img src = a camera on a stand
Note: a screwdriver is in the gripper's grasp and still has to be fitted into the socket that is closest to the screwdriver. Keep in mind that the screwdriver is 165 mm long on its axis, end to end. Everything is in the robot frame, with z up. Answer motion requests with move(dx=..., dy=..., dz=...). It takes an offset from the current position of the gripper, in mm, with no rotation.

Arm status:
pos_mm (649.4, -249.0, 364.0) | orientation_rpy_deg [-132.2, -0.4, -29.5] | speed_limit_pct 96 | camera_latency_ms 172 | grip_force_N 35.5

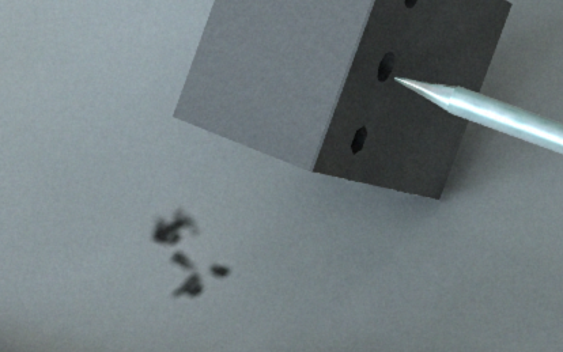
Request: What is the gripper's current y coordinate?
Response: -249.0 mm
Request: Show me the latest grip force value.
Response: 35.5 N
